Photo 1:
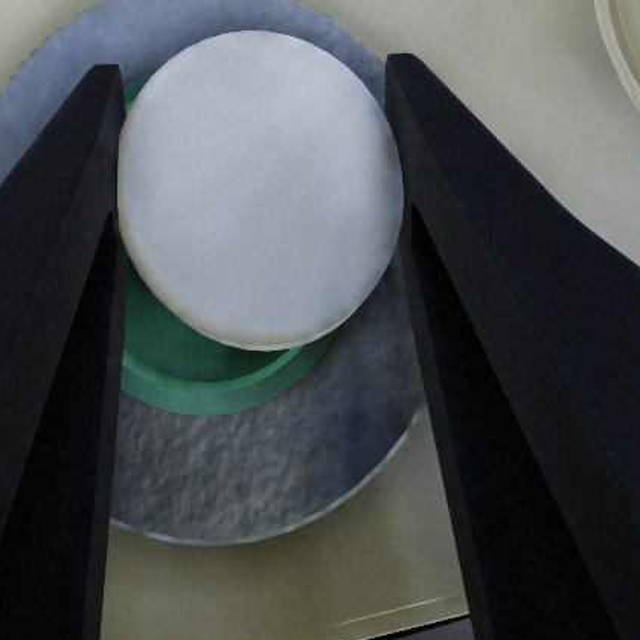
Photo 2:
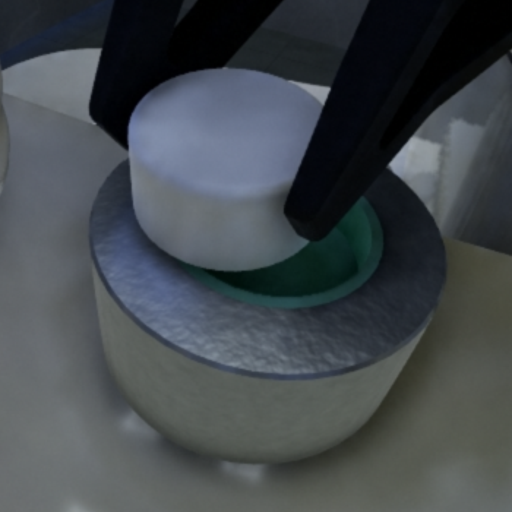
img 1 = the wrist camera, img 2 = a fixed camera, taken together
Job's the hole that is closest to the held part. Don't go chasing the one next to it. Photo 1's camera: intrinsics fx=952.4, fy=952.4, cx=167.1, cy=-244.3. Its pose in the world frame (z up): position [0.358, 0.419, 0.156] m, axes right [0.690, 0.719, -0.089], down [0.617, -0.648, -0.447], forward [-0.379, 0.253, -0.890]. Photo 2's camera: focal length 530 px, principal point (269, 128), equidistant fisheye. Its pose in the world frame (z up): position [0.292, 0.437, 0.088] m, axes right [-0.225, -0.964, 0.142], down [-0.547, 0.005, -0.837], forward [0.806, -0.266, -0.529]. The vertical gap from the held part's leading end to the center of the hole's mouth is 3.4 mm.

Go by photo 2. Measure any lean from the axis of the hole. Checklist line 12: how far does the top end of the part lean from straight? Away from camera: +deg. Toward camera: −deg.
-6°

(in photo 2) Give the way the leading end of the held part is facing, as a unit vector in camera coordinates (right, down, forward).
[-0.09, 0.79, 0.61]

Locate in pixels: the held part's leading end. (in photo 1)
(257, 195)

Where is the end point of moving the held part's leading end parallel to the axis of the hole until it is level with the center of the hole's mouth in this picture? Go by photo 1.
(258, 196)

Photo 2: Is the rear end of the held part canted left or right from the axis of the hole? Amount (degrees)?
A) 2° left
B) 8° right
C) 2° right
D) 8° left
A

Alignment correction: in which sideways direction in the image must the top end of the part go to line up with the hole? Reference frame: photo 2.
Right

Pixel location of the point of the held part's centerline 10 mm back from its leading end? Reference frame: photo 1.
(256, 181)

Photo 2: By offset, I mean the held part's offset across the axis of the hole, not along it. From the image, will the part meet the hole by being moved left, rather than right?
No

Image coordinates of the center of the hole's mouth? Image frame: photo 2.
(274, 219)

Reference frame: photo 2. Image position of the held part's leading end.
(229, 195)

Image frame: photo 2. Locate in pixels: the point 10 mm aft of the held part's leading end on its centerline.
(232, 146)

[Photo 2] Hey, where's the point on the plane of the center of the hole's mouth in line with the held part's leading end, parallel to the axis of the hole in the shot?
(227, 211)

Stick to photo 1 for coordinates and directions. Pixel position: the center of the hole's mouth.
(199, 227)

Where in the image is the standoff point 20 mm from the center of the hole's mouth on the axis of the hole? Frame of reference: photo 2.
(294, 114)
